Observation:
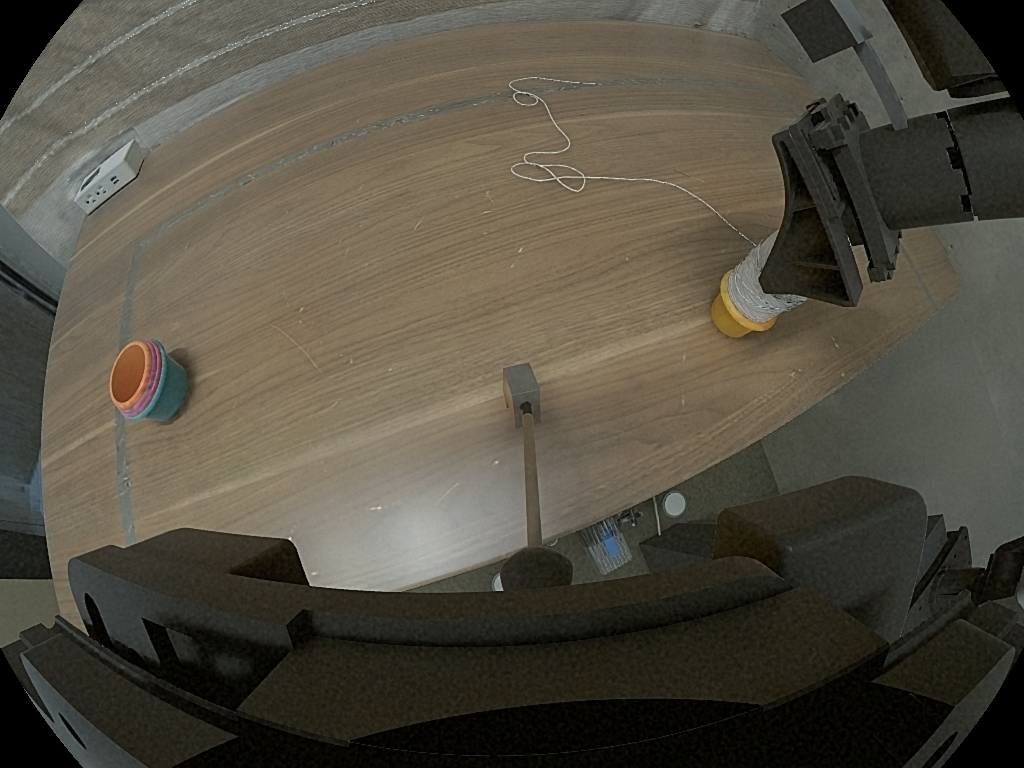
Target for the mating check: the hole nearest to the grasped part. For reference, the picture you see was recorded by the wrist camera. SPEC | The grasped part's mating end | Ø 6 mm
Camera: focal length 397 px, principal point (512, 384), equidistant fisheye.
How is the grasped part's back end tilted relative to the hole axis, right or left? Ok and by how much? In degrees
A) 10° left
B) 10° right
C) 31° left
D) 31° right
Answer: A

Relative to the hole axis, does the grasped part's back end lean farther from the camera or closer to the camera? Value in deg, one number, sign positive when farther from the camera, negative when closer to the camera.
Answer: -13

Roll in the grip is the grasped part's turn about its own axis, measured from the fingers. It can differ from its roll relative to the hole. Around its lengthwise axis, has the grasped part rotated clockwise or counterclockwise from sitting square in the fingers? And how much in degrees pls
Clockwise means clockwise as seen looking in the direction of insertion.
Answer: Unclear from this view: probably between 16° clockwise and 21° counterclockwise. I'd look again from closer, or from another side.

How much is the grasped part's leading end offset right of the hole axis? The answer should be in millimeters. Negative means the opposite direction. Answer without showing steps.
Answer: 1.5

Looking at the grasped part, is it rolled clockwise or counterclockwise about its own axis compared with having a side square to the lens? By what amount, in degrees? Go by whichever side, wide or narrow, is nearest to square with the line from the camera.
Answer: Can't tell exactly from this view: probably between 31° clockwise and 6° counterclockwise. I'd look again from closer, or from another side.

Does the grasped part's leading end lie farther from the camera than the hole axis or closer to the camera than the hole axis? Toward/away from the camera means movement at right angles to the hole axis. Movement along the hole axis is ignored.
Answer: Closer

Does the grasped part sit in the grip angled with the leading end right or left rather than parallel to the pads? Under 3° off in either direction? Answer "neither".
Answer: neither
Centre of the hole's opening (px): (525, 406)
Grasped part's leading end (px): (526, 402)
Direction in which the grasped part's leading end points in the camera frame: [0.00, -0.57, 0.82]
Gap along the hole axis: 2.6 mm
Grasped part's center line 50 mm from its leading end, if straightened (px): (552, 472)
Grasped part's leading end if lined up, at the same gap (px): (526, 409)
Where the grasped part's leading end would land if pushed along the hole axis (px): (525, 398)
